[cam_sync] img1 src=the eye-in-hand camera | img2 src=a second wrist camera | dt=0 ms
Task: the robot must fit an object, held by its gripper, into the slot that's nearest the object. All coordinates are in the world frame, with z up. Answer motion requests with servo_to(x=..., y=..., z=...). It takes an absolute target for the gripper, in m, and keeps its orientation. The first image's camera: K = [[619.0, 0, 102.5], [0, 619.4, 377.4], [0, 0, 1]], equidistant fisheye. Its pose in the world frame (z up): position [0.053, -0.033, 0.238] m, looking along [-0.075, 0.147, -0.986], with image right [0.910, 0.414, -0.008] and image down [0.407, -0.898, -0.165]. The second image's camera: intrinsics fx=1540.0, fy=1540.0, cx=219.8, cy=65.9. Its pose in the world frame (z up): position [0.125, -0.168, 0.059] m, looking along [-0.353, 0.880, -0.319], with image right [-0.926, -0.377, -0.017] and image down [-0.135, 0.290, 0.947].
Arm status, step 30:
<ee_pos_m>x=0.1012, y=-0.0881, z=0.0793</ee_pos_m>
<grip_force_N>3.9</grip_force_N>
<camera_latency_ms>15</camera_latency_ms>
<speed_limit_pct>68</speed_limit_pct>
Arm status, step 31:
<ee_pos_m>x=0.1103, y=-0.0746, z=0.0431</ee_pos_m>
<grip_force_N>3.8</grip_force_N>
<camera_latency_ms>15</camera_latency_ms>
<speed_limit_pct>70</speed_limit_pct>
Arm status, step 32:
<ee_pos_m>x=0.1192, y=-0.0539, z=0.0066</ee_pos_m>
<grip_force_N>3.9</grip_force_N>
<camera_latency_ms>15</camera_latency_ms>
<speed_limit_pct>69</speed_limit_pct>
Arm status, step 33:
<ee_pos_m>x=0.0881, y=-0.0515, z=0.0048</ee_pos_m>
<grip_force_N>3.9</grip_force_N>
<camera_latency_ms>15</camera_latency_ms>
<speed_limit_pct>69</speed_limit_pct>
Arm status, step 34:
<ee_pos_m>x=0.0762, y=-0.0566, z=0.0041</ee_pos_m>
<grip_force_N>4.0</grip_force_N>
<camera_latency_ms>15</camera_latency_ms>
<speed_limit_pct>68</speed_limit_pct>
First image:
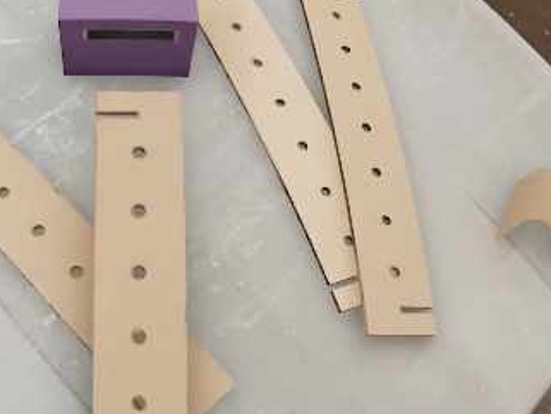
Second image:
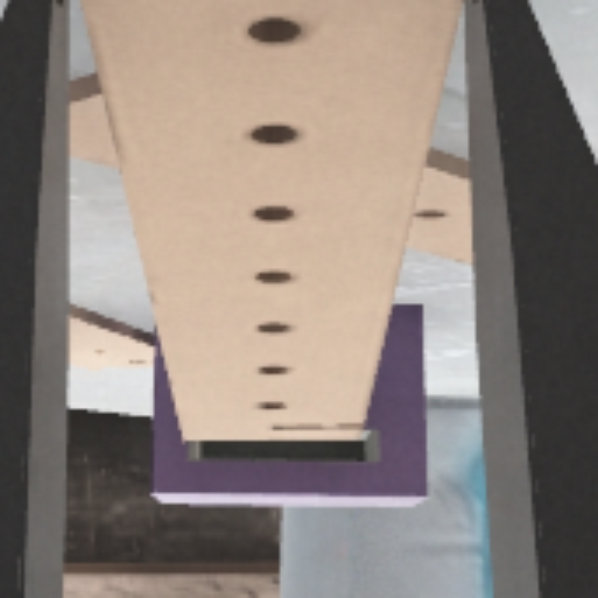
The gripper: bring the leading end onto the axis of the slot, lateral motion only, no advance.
servo_to(x=0.0740, y=-0.0576, z=0.0036)
